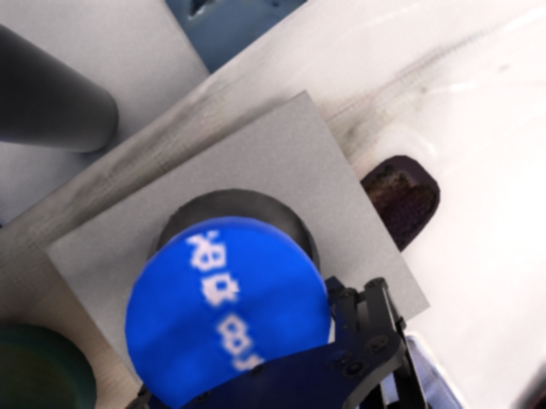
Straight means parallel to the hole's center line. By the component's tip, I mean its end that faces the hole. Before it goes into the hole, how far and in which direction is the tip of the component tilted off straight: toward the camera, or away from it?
2° toward the camera
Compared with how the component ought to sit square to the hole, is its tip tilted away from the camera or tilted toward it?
Toward it
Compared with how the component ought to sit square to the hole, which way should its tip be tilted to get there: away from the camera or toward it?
Away from the camera
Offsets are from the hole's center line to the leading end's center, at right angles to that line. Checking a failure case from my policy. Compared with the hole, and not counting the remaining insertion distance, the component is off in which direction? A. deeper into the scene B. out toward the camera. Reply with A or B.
A
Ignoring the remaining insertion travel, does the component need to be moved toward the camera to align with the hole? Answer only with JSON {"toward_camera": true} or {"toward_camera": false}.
{"toward_camera": true}
